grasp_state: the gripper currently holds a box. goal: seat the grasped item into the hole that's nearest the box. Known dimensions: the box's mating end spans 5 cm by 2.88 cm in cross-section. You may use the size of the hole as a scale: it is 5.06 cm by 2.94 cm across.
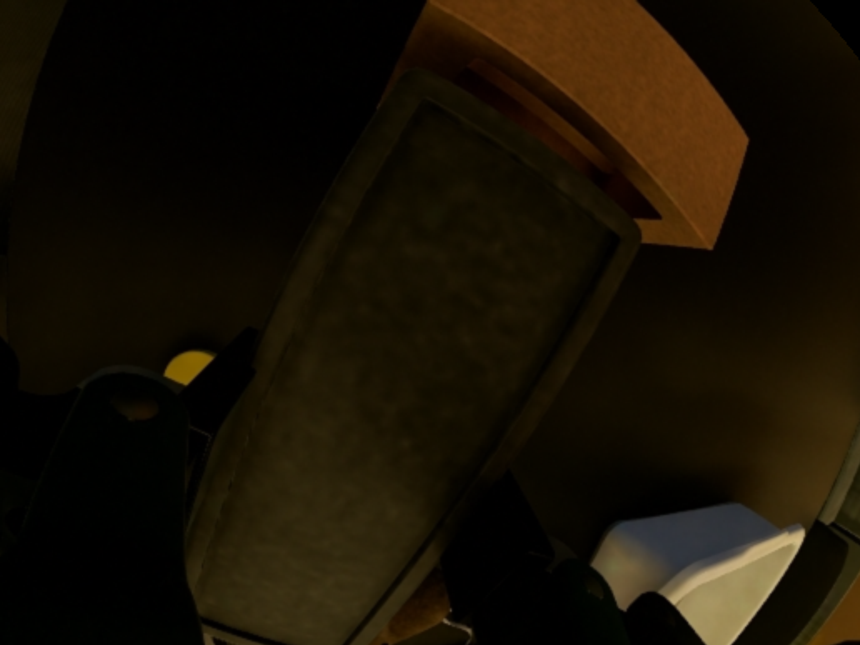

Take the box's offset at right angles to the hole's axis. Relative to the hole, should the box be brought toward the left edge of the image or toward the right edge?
It should be brought toward the right edge.
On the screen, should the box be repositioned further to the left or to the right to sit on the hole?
It should be repositioned further to the right.
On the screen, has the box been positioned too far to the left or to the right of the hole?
It has been positioned too far to the left.
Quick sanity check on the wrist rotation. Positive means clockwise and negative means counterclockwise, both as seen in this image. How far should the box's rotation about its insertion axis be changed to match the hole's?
3°
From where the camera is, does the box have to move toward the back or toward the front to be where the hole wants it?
back
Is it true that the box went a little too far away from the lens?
No
